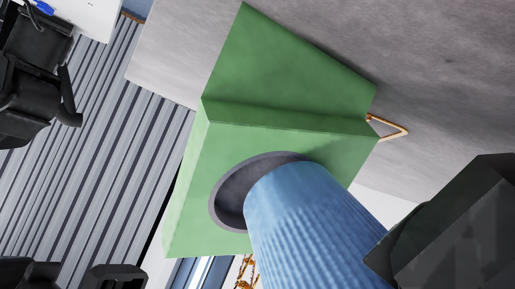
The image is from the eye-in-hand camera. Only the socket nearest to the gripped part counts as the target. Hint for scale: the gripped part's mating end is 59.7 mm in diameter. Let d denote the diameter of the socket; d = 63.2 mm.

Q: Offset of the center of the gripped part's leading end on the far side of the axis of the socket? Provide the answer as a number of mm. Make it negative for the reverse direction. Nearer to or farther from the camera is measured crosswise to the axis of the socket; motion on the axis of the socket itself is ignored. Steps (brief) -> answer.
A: Leading end at (286, 195), socket at (265, 195)
Gap along the axis ≈ 2.6 mm
Pushed straight in, it lands at (285, 192)
Its miss has a component of 5.4 px farther from the camera
Scale that way ≈ 1.03 px/mm
Offset = 5.4 / 1.03 = 5.2 mm
=> 5.2
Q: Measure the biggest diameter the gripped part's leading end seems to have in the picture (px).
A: 94 px
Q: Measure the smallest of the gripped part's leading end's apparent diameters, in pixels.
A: 57 px
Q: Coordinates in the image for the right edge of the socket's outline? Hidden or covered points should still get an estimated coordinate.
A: (313, 173)
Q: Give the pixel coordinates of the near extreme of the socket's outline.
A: (249, 162)
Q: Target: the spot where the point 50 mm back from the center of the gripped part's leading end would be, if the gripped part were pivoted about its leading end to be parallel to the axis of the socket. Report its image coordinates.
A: (321, 266)
